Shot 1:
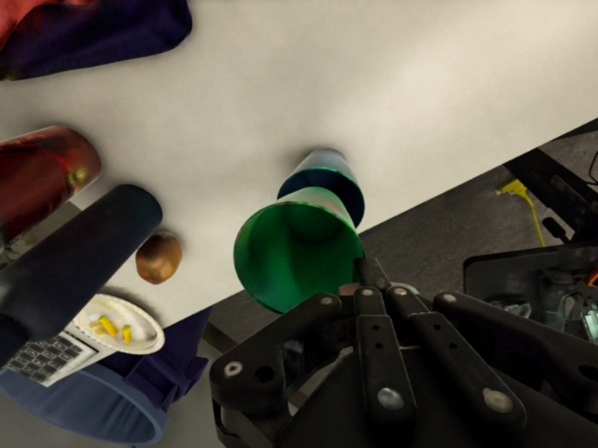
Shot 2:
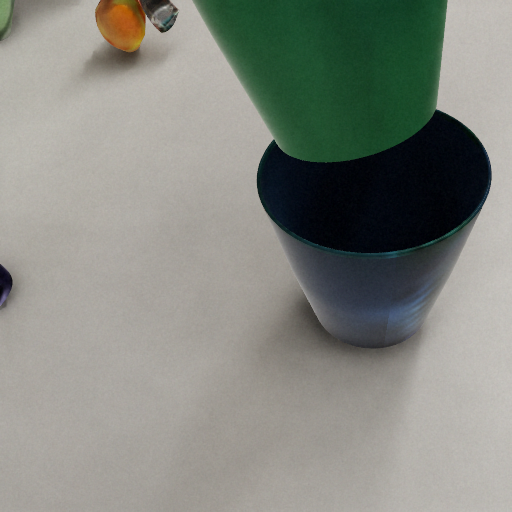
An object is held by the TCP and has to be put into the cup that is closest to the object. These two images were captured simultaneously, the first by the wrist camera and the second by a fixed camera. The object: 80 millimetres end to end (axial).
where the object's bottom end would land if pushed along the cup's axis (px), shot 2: (353,164)
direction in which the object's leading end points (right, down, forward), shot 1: [0.16, -0.38, 0.91]
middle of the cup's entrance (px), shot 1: (319,208)
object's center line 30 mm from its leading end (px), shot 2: (332,23)
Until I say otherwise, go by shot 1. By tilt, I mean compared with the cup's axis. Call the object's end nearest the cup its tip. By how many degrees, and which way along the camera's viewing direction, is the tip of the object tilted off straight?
12.6° away from the camera
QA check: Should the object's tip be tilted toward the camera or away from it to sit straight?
The tip should be tilted 12.6° toward the camera.
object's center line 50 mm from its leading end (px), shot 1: (306,243)
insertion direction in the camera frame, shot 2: [0.15, 0.63, 0.76]
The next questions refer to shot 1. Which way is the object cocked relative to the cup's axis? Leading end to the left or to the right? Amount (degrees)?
right, 2.8°
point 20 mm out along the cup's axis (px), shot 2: (369,119)
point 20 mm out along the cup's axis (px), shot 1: (317,221)
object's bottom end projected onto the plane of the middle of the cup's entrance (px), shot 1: (316,203)
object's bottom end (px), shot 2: (352,115)
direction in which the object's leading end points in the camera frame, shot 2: [0.30, 0.72, 0.62]
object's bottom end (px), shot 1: (314,216)
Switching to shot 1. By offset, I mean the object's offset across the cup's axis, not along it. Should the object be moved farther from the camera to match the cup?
Yes
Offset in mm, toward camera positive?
4.4 mm
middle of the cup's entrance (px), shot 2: (369,167)
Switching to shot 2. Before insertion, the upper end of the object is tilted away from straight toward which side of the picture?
Left
